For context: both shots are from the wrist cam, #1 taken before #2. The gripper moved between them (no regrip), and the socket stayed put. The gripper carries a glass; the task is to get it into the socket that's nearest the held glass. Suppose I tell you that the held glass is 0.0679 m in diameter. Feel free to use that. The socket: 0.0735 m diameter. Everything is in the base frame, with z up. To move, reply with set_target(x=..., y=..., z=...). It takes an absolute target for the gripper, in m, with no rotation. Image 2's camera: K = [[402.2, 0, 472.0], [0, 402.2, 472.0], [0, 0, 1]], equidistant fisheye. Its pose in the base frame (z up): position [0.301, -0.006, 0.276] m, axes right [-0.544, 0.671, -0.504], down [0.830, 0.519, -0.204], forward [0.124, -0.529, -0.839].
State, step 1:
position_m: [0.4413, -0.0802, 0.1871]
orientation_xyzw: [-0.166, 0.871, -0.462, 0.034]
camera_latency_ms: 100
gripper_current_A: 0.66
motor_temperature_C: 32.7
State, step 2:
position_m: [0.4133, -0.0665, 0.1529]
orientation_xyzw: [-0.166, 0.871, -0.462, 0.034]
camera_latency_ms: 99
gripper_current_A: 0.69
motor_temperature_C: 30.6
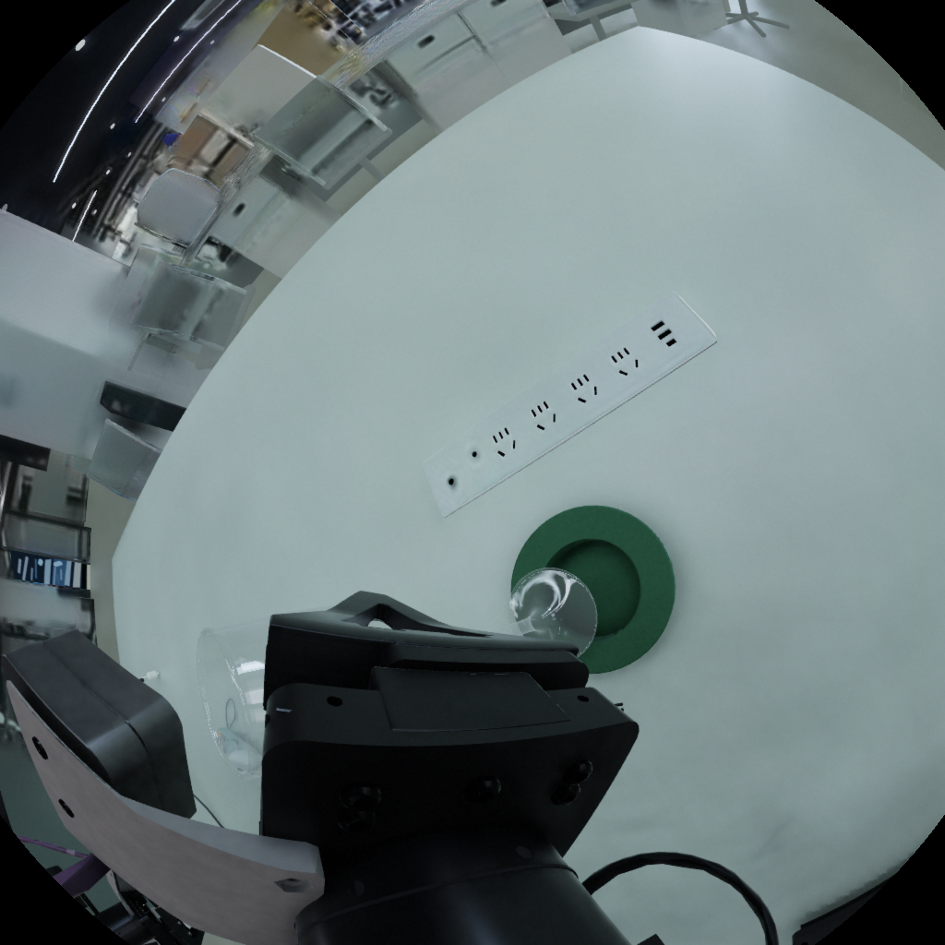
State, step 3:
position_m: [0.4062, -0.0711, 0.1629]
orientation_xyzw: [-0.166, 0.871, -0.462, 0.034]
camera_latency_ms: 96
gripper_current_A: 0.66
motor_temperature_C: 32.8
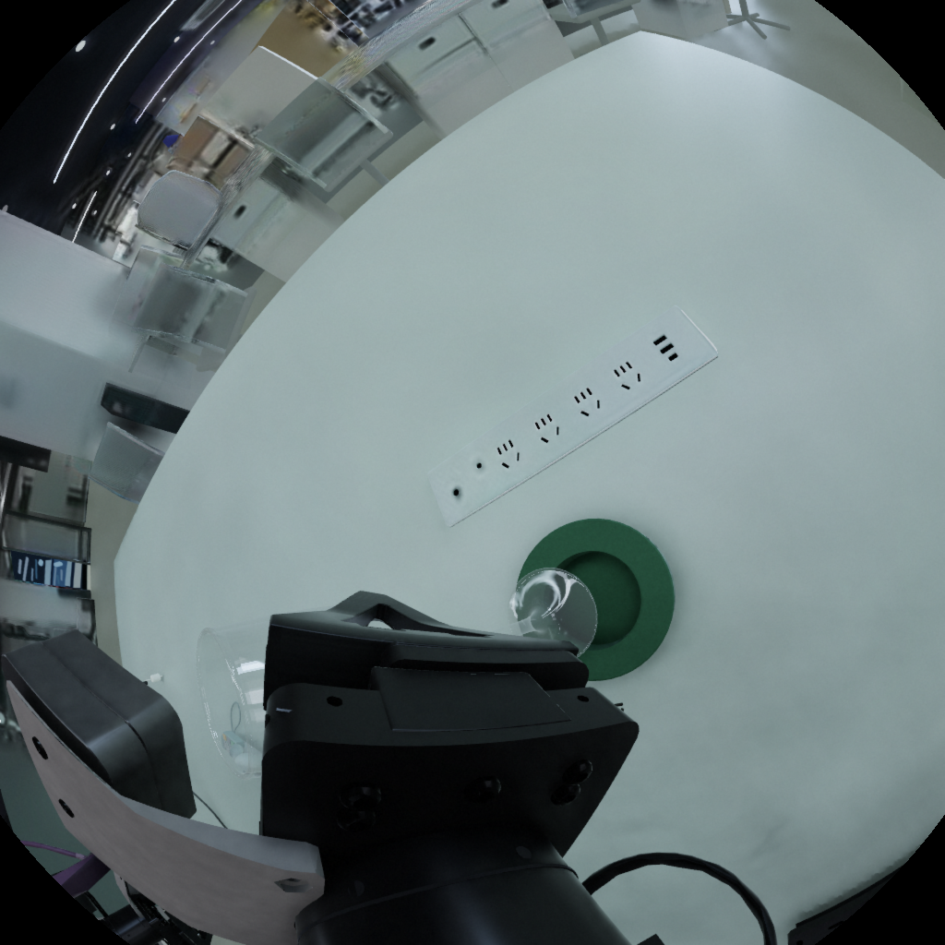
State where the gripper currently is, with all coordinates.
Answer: [0.4062, -0.0711, 0.1629]
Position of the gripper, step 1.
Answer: [0.4413, -0.0802, 0.1871]
